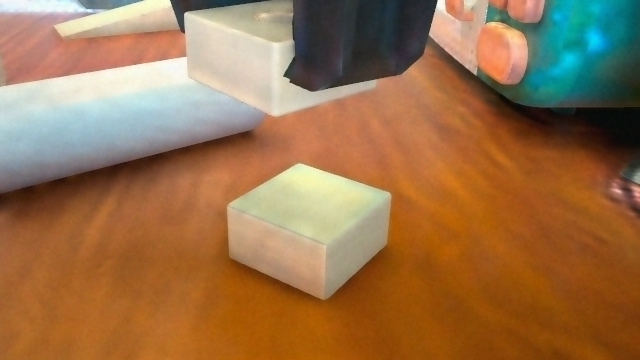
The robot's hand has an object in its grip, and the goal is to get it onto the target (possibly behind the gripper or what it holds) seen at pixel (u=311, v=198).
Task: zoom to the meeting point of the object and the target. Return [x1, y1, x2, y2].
[100, 0, 460, 360]
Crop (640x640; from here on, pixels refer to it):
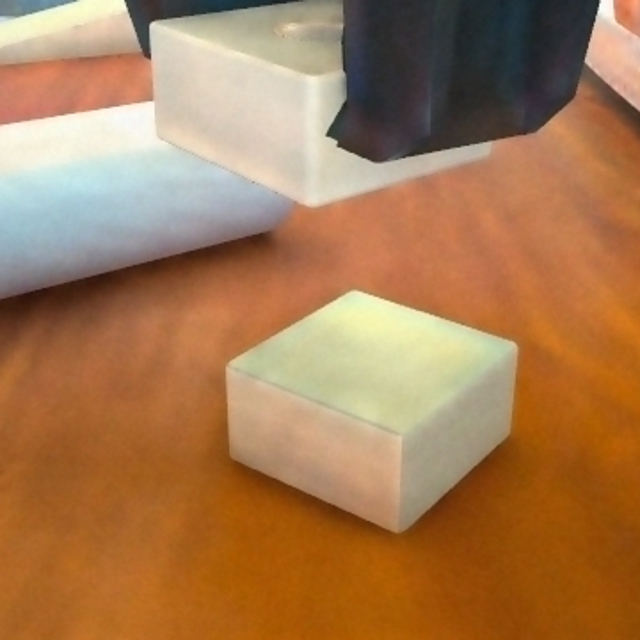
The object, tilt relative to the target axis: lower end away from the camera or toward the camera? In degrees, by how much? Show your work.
Lower end at [322, 148]
10 mm back along its center line: [323, 68]
If it were straight, that would be at [322, 68]
The difference has a component of 0.1 px toward the camera
At about 2.05 px/mm, that's 0.1 / 2.05 = 0.0 mm
Its top leans asin(0.0 / 10) = 0° that way
=> 0°
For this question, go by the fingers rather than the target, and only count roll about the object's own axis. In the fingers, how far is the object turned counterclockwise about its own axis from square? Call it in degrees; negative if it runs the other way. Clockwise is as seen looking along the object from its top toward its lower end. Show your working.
Across its lower end, its midline runs from [225, 172] to [407, 127]
Square in the fingers, that would run from [222, 170] to [410, 128]
So it's rolled about 3° counterclockwise
=> 3
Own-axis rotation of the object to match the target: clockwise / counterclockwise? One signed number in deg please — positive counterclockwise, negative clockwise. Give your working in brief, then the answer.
Across its lower end, its midline runs from [225, 172] to [407, 127]
Matched to the target, that would run from [244, 179] to [389, 121]
So it's rolled about 12° clockwise
=> 12
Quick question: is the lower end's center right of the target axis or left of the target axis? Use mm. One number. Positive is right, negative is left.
-7.4
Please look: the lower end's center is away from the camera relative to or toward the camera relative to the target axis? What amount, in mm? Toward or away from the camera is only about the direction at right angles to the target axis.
0.6 mm away
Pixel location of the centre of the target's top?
[375, 352]
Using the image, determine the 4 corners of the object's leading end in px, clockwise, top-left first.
[152, 138], [331, 100], [494, 157], [310, 211]
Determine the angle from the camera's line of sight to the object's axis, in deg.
72
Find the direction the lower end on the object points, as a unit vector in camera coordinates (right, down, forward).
[-0.04, 0.89, 0.46]
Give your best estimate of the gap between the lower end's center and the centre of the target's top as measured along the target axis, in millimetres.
28.7
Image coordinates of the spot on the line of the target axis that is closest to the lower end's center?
[381, 150]
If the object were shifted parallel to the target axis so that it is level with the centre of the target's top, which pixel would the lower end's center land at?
[322, 349]
